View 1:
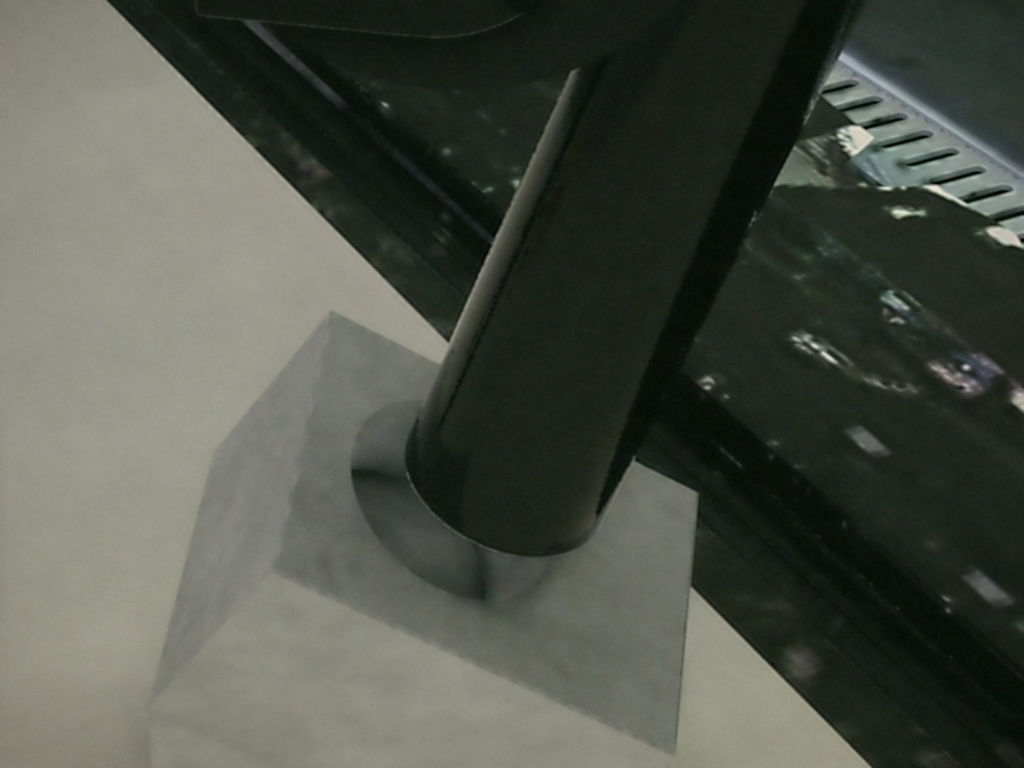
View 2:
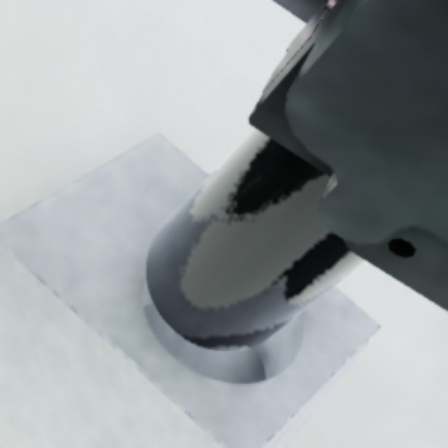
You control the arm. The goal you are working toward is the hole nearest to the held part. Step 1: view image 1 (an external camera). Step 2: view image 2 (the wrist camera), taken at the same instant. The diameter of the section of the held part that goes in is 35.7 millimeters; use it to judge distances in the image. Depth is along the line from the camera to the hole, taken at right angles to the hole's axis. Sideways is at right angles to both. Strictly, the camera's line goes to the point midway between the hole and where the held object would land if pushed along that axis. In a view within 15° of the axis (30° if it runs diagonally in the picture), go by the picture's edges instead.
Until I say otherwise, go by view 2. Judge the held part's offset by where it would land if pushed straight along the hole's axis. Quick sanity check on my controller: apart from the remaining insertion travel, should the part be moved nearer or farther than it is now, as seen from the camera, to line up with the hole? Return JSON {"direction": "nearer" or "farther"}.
{"direction": "nearer"}
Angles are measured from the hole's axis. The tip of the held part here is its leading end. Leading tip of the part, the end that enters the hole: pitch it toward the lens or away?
Toward the lens
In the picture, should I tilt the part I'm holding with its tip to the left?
No
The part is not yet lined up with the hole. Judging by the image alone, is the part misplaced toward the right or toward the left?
Toward the left
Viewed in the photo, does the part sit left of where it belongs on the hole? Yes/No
Yes
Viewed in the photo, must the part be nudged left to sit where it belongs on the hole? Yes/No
No
